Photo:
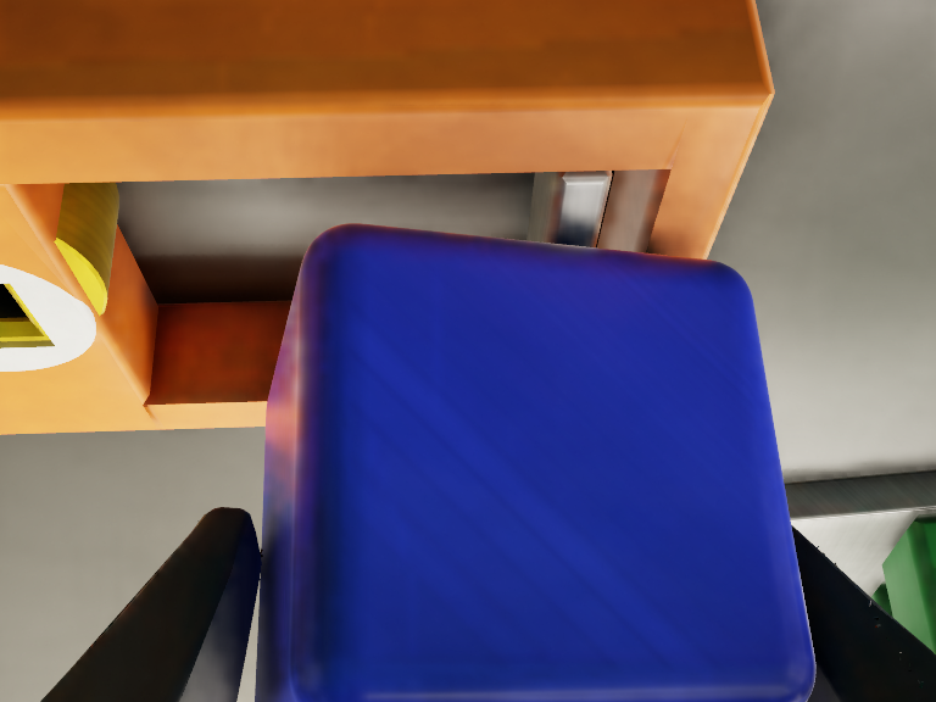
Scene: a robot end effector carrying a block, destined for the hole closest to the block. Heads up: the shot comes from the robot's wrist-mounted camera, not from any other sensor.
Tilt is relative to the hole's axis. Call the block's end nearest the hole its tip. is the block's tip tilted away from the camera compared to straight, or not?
no

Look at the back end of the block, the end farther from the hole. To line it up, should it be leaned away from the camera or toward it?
Toward it

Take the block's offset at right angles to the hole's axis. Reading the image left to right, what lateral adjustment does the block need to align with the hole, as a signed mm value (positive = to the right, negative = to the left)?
-12.8 mm

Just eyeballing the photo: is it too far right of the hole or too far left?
It's too far right.

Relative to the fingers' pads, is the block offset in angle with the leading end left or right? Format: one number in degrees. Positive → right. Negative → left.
-1

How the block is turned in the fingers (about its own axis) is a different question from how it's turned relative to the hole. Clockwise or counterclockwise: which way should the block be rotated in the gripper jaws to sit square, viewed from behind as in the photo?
Counterclockwise

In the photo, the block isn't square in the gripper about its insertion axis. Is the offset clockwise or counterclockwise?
Clockwise

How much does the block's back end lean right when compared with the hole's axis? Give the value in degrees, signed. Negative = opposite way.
0

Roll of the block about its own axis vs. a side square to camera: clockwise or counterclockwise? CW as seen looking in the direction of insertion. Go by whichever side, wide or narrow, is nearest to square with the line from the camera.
Clockwise

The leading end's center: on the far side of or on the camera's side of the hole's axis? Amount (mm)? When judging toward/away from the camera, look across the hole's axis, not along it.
Camera's side, 0.7 mm

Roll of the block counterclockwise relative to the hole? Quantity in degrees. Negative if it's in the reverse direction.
-14
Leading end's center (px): [486, 323]
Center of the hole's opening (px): [360, 307]
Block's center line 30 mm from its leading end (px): [503, 622]
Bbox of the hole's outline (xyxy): [10, 171, 666, 403]
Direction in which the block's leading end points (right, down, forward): [-0.04, -0.91, 0.42]
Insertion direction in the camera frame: [-0.04, -0.89, 0.45]
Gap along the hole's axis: 2.6 mm
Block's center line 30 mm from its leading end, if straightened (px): [502, 620]
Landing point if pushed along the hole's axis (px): [484, 301]
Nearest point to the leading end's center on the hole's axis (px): [360, 330]
